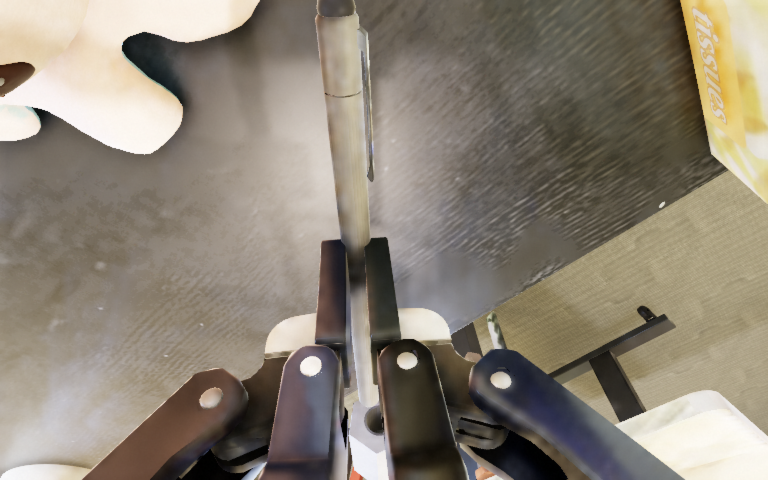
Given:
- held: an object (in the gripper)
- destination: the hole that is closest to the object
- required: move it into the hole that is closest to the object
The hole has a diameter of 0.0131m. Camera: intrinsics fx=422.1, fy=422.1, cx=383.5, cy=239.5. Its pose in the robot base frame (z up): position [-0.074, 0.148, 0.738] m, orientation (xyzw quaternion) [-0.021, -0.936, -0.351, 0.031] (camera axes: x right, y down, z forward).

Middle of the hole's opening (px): (379, 420)
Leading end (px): (369, 398)
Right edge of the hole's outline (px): (393, 418)
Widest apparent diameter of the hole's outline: 27 px
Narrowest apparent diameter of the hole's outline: 26 px
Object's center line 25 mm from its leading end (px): (366, 366)
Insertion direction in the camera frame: [0.02, 0.75, 0.66]
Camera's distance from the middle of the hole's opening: 22.4 cm
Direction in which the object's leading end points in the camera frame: [0.02, 0.75, 0.66]
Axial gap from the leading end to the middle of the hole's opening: 31.2 mm
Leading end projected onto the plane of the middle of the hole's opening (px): (371, 431)
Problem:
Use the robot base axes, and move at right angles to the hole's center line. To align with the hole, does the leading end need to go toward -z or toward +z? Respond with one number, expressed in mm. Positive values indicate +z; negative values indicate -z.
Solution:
-5.3
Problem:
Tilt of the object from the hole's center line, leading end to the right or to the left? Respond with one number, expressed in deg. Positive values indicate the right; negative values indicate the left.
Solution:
0
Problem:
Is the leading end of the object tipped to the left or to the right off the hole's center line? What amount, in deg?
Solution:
0 degrees
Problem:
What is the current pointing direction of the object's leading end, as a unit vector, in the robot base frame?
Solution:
[0.00, 1.00, 0.00]
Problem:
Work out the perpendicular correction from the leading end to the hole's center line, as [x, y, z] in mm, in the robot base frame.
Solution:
[-4.2, 0.0, -5.3]
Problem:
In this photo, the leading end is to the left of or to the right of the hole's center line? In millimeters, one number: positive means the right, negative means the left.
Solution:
-4.2
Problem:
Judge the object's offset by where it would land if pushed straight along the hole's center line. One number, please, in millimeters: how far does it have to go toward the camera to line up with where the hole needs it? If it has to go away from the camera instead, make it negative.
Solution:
-5.3 mm
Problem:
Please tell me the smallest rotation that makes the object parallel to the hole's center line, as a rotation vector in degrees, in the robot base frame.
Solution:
[0, 0, 0]
